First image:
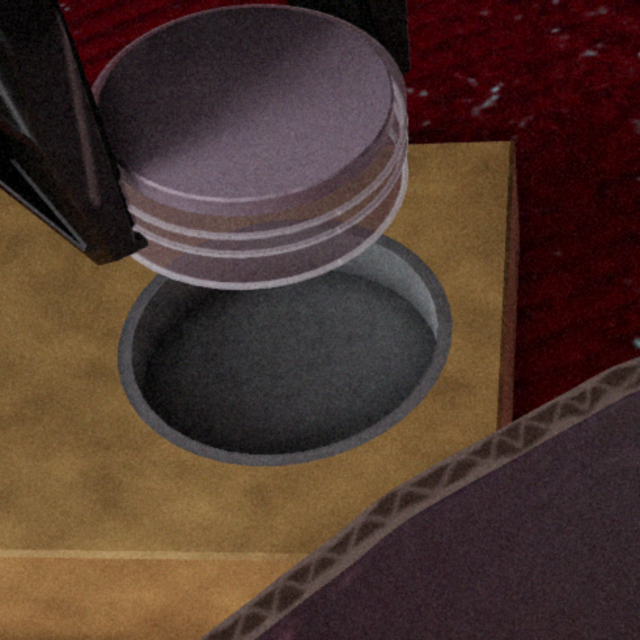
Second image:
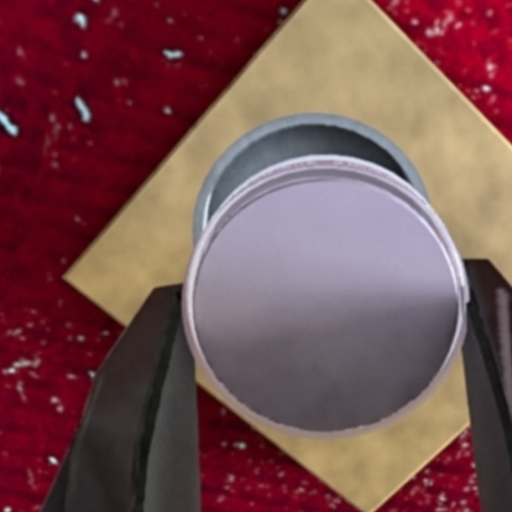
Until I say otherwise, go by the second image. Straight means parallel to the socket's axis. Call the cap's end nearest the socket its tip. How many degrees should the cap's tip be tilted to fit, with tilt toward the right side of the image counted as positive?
-3°

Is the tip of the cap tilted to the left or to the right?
The tip is tilted to the right.

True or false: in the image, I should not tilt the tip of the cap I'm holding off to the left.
False

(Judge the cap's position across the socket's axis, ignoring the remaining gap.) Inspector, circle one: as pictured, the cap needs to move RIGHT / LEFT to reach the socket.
Left

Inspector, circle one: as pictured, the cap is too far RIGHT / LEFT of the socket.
Right

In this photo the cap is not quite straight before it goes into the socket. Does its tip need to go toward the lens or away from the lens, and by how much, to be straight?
Toward the lens, 3°
